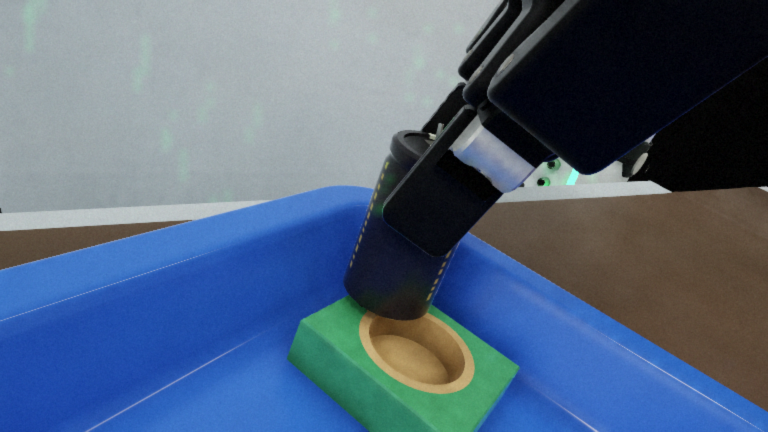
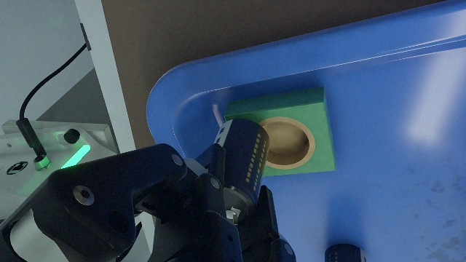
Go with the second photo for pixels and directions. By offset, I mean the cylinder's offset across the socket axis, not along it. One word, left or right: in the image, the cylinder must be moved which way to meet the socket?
right

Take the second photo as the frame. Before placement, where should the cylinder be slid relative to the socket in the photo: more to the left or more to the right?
It should be slid more to the right.
